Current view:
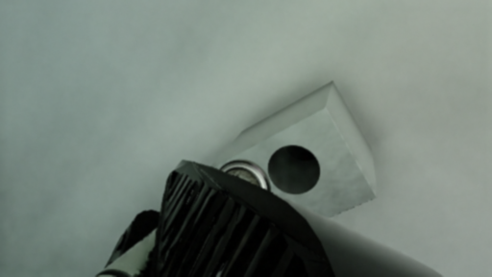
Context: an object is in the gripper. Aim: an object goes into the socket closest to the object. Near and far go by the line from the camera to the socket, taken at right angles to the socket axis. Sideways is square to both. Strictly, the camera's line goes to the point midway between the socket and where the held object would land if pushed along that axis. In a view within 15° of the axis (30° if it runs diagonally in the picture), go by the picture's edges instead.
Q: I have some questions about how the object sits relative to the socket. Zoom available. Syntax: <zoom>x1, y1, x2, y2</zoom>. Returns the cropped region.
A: <zoom>170, 57, 390, 277</zoom>
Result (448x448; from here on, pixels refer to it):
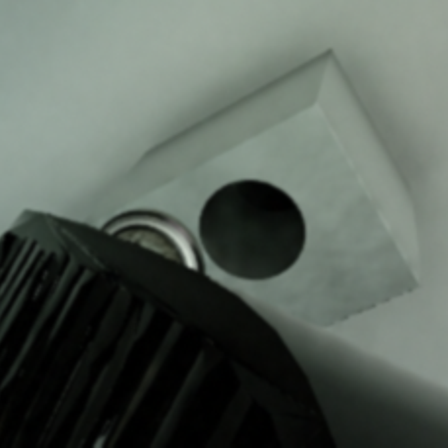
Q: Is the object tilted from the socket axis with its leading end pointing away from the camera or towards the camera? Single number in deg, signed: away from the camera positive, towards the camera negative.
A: 3
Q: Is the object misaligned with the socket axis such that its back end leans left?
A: Yes
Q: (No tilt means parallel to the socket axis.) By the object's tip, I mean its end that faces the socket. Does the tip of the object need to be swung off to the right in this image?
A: No.
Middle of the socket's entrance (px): [251, 230]
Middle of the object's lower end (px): [149, 264]
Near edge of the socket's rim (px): [274, 185]
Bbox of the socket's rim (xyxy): [198, 180, 305, 280]
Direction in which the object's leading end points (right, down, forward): [0.32, -0.20, 0.93]
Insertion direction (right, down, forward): [0.24, -0.29, 0.93]
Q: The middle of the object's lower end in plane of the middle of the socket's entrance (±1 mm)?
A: No
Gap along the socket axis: 20.7 mm
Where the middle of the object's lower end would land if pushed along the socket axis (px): [183, 209]
